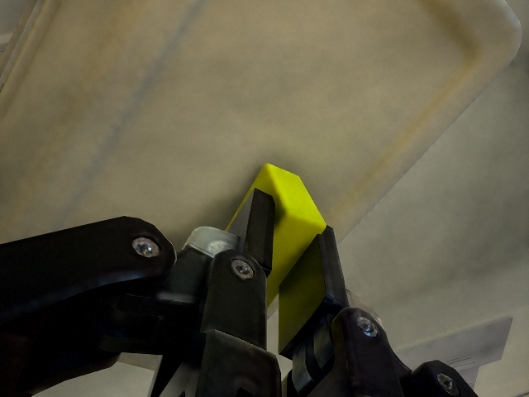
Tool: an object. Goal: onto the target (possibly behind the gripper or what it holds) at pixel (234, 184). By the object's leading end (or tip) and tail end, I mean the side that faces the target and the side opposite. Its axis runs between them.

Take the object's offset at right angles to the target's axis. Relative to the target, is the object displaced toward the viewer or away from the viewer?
Away from the viewer

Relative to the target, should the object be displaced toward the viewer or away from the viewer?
Toward the viewer

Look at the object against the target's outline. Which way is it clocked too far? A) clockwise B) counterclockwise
B
